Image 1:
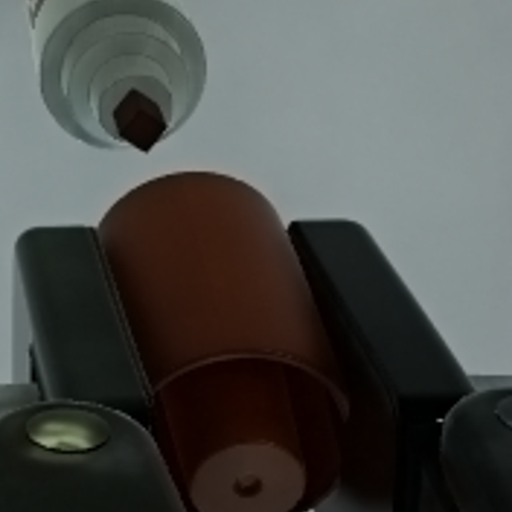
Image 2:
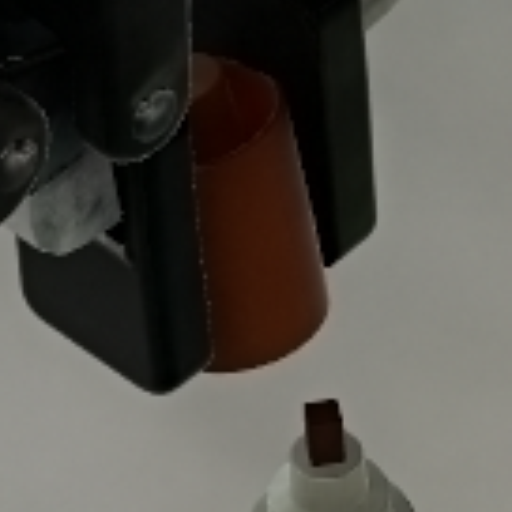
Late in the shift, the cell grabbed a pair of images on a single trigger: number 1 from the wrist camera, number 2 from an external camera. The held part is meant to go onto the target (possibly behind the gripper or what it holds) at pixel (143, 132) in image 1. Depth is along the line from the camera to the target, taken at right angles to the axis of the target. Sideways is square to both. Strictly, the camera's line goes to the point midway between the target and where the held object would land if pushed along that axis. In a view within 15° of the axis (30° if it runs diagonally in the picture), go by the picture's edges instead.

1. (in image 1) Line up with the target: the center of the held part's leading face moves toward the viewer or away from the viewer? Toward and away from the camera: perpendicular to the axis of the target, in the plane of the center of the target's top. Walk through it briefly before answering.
Image 1: leading end at (187, 251), target at (143, 132)
Image 2: leading end at (242, 318), target at (322, 411)
Let g be the gap along the axis, d the offset away from image 1's camera, and s the offset to the right in image 1
s ≈ 0.2 mm
In image 1 it looks 11.6 mm out along the axis: 0.38 g + 0.93 d = 11.6
In image 2 it looks 9.9 mm out along the axis: 0.7 g + 0.33 d - 0.64 s = 9.9
Solving: g = 10.5 mm, d = 8.2 mm
Final answer: Toward

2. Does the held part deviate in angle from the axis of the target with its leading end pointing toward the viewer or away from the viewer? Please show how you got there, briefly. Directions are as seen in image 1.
If it were straight, the held part would be seen about 26° from end-on
It's seen about 38° from end-on
Its back end leans 38 - 26 = 12° away from the viewer, so its leading end points toward the viewer
Final answer: Toward
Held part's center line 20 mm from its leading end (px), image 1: (225, 396)
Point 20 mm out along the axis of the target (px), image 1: (172, 215)
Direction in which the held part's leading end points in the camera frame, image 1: [-0.01, -0.46, 0.89]
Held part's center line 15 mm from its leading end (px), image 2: (210, 201)
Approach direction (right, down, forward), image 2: [0.08, 0.69, 0.71]
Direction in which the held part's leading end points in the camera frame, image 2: [0.23, 0.77, 0.59]
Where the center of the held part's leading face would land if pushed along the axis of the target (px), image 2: (248, 391)
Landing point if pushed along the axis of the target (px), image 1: (171, 205)

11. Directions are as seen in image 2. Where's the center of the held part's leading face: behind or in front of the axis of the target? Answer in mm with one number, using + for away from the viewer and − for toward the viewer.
+3.7

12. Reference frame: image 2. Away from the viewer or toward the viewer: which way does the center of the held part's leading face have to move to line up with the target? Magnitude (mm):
3.7 mm toward

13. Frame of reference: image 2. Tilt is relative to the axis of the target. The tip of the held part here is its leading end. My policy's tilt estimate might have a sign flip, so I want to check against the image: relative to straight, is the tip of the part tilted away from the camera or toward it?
The tip is tilted toward the camera.
